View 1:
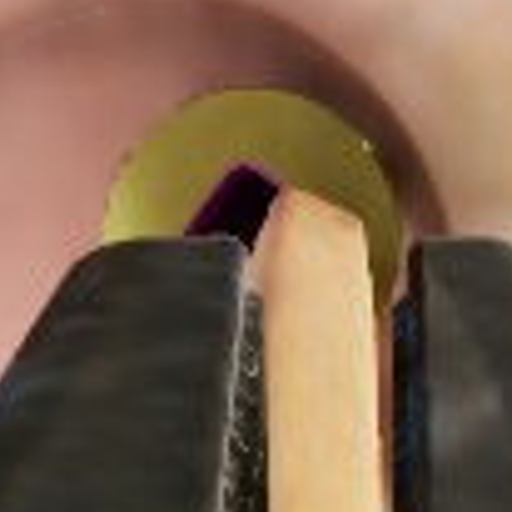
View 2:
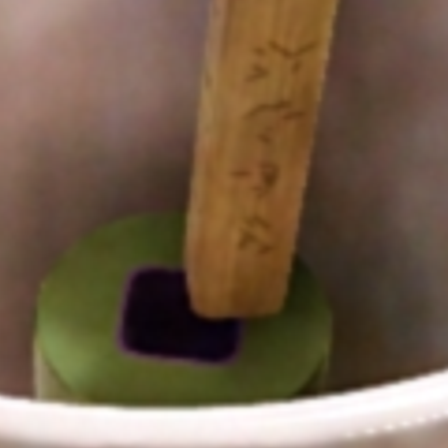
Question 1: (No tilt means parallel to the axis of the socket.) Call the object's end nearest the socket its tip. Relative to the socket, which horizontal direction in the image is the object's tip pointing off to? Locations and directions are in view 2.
Left
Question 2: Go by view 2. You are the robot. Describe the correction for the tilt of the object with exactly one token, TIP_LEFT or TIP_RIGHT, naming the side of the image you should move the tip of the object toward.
TIP_RIGHT
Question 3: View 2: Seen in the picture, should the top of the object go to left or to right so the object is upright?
left
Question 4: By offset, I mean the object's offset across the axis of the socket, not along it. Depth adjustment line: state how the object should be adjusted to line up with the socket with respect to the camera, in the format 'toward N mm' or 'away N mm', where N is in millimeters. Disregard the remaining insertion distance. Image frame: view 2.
toward 2.1 mm
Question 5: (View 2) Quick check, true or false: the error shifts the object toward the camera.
False
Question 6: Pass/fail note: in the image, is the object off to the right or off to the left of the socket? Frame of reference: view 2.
Off to the right
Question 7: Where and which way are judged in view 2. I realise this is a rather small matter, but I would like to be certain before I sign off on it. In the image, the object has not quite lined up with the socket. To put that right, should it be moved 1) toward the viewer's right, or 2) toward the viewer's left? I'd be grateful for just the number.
2
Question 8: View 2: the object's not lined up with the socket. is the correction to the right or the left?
to the left
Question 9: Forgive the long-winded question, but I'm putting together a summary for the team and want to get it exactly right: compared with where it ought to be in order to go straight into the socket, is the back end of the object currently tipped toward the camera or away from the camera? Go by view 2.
Toward
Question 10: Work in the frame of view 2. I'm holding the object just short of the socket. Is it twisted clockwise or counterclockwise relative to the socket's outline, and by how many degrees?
Counterclockwise, 14 degrees.
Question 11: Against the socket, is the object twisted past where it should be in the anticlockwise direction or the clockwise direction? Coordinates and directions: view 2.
anticlockwise
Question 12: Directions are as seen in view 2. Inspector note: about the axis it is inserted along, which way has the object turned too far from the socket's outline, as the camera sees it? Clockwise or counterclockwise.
counterclockwise
